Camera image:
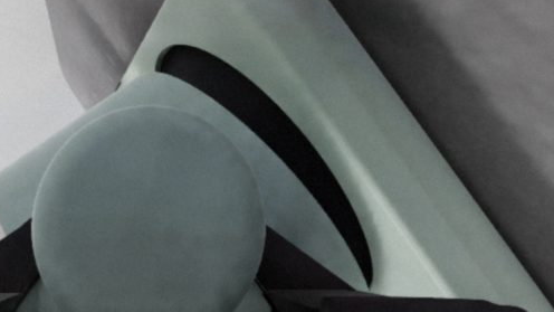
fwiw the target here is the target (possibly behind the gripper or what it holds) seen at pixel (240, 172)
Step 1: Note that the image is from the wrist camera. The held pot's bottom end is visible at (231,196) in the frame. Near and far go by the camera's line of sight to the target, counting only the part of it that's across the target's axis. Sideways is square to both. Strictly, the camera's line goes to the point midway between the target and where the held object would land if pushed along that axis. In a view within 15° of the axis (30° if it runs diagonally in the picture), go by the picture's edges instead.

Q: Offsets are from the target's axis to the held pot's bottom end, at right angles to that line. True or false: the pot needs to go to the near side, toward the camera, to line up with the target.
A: False

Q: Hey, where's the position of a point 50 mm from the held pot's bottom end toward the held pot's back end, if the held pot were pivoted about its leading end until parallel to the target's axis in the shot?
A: (151,261)

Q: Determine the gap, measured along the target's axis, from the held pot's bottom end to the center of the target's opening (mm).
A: 16.0 mm

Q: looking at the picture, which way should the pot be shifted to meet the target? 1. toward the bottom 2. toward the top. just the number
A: 2

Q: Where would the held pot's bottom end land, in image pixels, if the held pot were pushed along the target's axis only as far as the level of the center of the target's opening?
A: (253,178)
